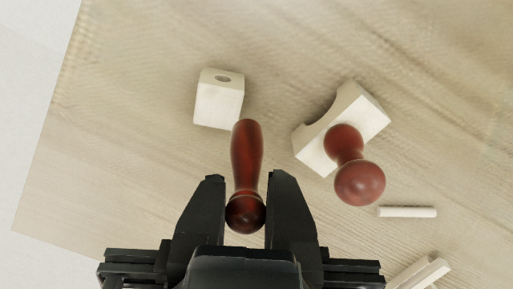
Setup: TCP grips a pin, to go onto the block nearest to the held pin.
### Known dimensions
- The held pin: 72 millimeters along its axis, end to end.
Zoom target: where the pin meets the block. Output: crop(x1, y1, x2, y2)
crop(180, 70, 340, 230)
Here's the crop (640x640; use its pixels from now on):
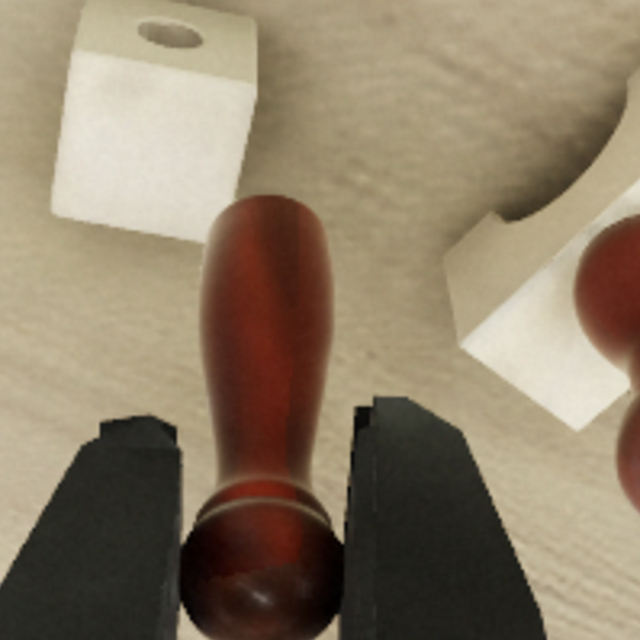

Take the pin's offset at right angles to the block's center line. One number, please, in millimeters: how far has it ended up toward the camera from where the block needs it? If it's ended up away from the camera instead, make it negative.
-2.0 mm

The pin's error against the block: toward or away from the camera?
Away

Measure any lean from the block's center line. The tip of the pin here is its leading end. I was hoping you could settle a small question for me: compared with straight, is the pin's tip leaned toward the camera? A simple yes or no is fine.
Yes

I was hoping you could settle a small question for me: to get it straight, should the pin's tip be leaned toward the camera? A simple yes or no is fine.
No

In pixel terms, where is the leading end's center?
(267, 242)

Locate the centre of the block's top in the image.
(150, 154)

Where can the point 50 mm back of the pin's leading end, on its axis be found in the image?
(263, 486)

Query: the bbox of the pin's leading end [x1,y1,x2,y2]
[206, 191, 329, 291]

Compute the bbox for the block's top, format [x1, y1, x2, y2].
[48, 51, 258, 249]

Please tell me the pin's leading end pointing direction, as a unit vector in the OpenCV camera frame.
[-0.01, -0.61, 0.79]

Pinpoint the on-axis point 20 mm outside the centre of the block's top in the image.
(138, 216)

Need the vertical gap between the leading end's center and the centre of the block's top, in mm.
19.8 mm

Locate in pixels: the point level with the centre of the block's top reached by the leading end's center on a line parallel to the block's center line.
(269, 179)

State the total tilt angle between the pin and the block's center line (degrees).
5 degrees
